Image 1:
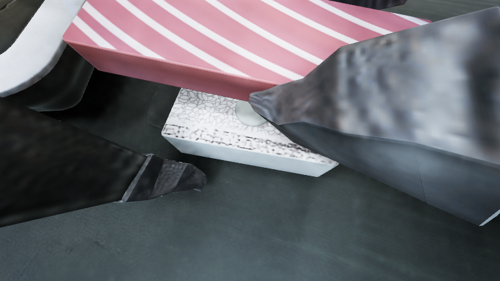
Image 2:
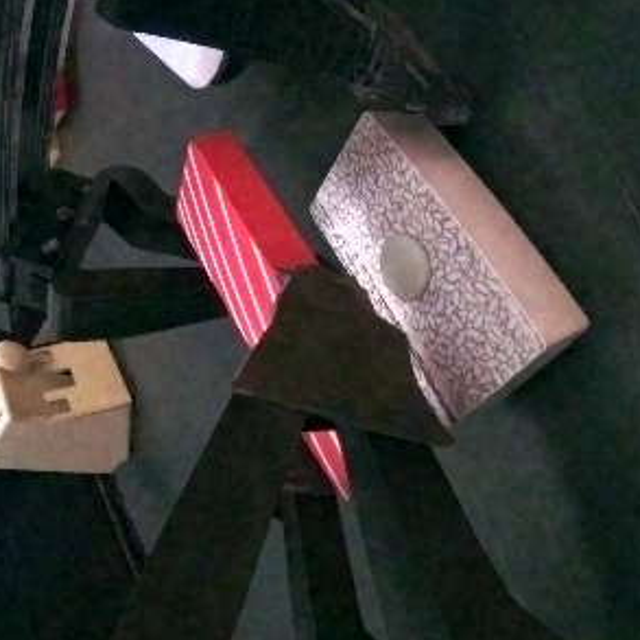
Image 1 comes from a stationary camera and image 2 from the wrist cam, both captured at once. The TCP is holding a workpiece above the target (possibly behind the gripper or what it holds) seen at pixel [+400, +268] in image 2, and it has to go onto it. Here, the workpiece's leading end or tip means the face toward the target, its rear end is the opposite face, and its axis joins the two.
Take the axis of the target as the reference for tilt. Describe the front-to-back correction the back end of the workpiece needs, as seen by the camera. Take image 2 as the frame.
Leaning toward the camera
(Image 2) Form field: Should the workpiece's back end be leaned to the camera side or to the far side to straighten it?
The back end should be leaned 4° to the camera side.
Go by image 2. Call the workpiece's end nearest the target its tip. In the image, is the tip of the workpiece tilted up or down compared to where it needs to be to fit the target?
up
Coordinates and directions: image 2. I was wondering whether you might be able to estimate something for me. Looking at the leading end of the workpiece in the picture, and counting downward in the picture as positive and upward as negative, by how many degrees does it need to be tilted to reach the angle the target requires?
+7°
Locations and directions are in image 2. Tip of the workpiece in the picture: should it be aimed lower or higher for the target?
lower
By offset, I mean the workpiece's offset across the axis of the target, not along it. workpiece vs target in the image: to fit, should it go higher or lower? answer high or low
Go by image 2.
high
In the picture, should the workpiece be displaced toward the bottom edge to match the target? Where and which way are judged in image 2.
No
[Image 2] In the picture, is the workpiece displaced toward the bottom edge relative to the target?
Yes
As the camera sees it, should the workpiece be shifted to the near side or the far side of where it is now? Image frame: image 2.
the near side
